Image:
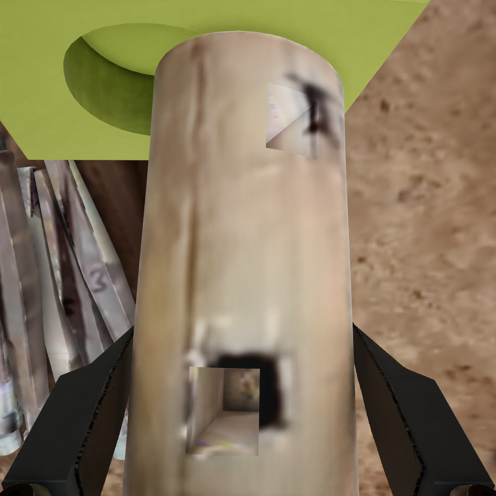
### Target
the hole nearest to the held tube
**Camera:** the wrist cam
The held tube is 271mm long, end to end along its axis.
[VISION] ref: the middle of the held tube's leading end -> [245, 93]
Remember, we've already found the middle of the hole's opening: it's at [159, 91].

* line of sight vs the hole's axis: 57°
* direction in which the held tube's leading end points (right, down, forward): [0.02, -0.98, 0.21]
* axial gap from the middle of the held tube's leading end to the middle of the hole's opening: 7 mm
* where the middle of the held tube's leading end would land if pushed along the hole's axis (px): [244, 76]
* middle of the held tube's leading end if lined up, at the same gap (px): [160, 108]

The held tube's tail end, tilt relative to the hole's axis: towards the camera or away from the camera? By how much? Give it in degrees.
away, 1°

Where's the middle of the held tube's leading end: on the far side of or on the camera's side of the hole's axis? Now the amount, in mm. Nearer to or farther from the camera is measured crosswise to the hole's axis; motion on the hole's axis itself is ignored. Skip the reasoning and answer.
camera's side, 7 mm

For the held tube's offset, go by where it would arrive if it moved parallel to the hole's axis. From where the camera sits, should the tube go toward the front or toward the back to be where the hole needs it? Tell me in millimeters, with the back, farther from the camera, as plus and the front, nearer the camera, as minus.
+7 mm

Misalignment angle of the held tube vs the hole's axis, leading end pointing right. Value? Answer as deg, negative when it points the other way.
6
